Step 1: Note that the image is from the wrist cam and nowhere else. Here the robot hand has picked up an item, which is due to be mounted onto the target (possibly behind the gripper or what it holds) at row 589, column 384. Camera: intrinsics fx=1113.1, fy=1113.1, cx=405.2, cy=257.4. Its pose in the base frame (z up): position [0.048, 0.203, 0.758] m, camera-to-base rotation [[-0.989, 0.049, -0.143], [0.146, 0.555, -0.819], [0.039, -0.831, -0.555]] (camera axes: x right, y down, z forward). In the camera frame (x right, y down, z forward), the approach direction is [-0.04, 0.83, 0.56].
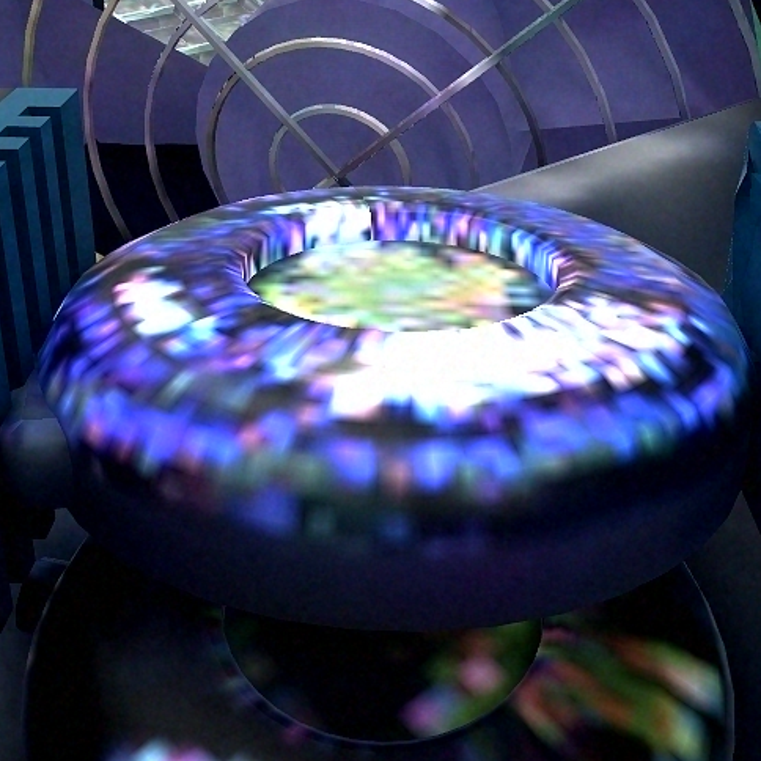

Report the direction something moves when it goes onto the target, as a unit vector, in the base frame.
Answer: [0.00, 0.00, -1.00]
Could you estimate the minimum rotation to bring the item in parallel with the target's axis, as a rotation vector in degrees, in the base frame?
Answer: [-13, 1, 0]
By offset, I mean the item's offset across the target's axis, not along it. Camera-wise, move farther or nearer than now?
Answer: Nearer
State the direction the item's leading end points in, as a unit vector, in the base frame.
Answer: [0.02, 0.22, -0.98]
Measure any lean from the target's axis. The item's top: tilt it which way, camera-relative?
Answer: Toward the camera.
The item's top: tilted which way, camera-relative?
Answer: Away from the camera.
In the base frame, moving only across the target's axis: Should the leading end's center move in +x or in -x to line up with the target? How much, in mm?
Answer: 1.9 mm +x
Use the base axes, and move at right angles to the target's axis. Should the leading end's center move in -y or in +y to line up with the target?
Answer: +y
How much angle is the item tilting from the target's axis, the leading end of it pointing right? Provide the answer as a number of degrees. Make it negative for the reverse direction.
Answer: +1
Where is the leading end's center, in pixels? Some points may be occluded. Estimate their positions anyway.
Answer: (396, 425)
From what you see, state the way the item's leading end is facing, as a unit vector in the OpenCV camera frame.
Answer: [-0.03, 0.93, 0.36]
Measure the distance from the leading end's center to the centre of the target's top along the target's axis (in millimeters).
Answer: 4.9
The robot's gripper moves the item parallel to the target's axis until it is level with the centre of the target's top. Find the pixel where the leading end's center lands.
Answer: (393, 478)
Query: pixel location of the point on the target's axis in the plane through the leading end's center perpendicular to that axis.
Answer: (387, 534)
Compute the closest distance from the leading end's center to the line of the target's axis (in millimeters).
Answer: 9.7
